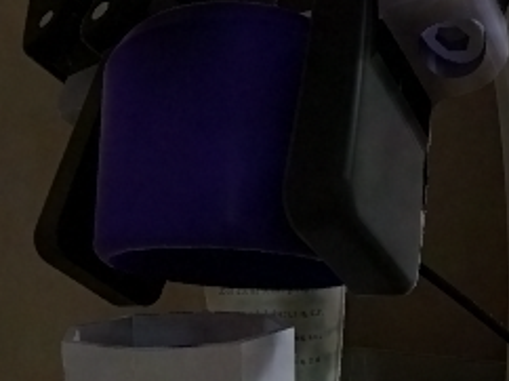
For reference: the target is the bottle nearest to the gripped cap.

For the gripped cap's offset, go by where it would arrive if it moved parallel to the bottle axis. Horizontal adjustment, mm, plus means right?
-7.8 mm
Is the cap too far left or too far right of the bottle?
right
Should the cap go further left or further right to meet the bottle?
left
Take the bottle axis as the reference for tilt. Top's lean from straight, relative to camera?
12° away from the camera.
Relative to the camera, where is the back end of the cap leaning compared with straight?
Away from the camera
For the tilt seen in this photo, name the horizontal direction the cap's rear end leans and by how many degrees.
Right, 7°
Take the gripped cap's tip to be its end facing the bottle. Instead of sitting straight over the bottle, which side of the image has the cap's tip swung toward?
Left
